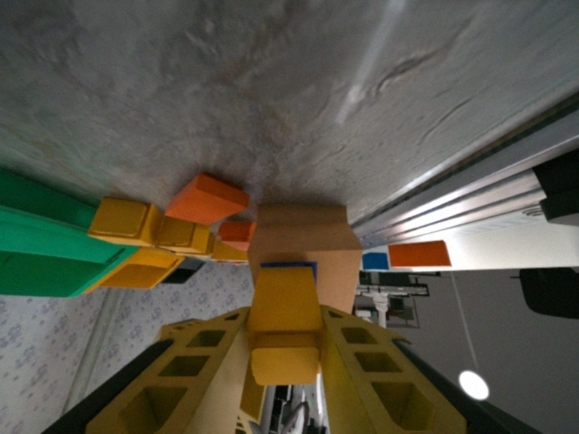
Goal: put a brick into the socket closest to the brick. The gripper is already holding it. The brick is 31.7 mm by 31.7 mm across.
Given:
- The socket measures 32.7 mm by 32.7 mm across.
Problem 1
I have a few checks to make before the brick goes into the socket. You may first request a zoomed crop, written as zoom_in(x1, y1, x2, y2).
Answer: zoom_in(180, 190, 390, 400)
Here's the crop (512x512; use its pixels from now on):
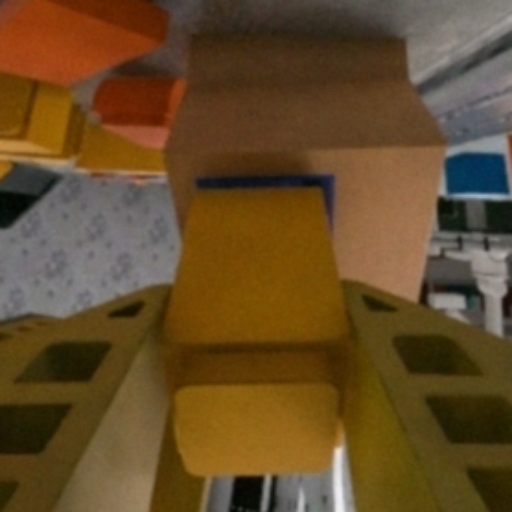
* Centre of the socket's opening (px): [267, 225]
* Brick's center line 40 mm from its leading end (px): [258, 410]
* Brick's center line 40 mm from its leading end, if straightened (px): [252, 421]
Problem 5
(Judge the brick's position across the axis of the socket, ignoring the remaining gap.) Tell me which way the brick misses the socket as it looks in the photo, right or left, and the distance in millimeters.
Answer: Left, 2.3 millimeters
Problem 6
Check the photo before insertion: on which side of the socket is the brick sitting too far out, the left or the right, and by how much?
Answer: The left, 2.3 mm
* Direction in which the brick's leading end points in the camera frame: [-0.01, -0.38, 0.92]
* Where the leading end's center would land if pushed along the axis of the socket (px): [259, 225]
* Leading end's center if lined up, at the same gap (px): [267, 237]
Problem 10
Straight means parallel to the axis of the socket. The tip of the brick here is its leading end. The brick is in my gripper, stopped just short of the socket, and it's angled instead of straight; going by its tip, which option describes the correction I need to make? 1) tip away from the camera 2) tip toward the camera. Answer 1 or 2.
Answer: 2
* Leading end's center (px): [258, 236]
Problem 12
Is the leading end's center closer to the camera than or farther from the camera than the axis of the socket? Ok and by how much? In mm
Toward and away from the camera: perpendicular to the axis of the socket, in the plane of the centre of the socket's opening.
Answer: Closer, 0.1 mm
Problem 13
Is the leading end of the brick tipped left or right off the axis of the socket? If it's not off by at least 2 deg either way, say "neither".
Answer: neither
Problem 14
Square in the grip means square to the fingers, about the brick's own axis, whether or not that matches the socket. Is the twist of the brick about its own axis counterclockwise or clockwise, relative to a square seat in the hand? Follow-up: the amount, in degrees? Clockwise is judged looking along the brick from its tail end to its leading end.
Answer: Counterclockwise, 1 deg
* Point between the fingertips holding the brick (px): [258, 300]
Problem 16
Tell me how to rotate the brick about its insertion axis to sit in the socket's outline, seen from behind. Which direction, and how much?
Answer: Counterclockwise, 2 degrees
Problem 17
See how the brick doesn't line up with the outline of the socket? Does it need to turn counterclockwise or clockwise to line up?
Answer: counterclockwise
